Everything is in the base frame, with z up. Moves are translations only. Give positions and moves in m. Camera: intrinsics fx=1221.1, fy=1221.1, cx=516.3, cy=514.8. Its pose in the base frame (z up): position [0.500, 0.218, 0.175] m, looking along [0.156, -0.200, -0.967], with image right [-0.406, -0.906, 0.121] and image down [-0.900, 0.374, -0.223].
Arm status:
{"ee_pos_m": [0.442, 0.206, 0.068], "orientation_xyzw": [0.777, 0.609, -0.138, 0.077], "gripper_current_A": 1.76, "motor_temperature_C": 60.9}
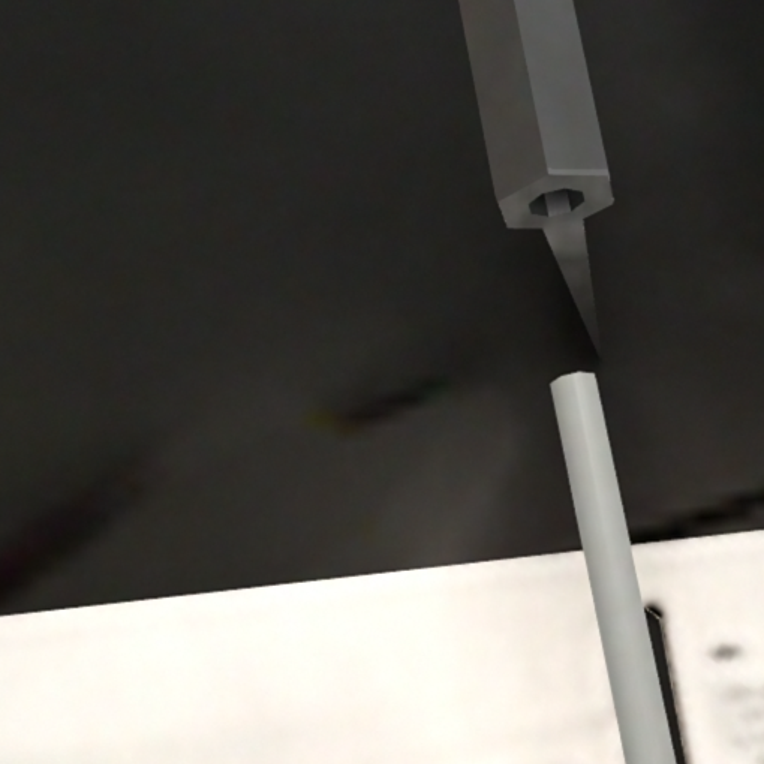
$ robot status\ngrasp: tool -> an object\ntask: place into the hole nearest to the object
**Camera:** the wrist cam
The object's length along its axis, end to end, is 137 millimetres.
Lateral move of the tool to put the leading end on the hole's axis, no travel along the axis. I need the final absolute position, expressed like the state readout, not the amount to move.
[0.441, 0.202, 0.059]
